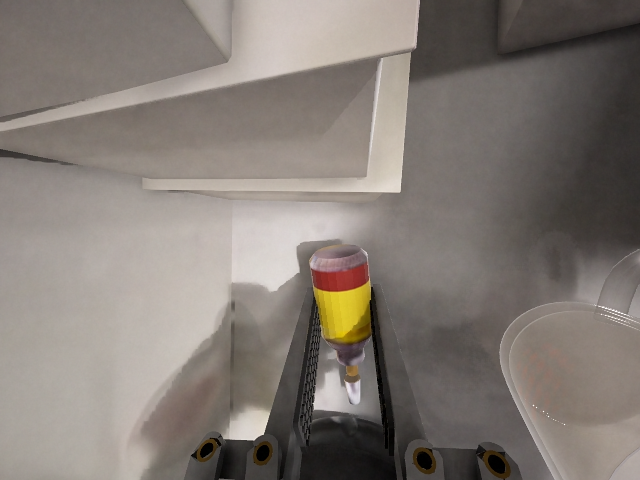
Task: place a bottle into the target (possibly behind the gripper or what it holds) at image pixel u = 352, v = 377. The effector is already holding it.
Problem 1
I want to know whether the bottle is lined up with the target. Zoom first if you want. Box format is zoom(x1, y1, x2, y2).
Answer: zoom(280, 300, 380, 400)
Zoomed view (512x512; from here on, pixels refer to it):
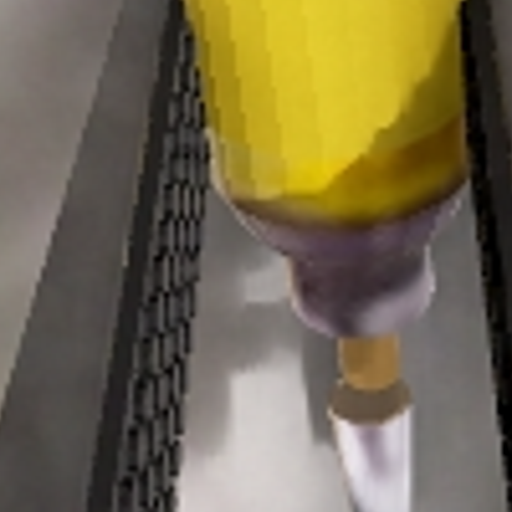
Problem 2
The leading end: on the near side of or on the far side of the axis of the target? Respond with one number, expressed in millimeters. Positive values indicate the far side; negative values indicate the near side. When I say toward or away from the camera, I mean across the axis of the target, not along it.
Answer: -4.4
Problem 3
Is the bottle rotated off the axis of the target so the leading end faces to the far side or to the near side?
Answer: Far side
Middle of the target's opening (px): (369,397)
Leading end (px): (371,367)
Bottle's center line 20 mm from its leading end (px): (353,227)
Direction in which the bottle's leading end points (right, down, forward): [0.14, 0.96, 0.23]
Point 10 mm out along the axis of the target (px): (361,324)
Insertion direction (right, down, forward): [0.11, 0.99, 0.11]
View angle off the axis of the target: 54°
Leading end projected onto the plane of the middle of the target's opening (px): (376,420)
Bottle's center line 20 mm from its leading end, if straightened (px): (355,215)
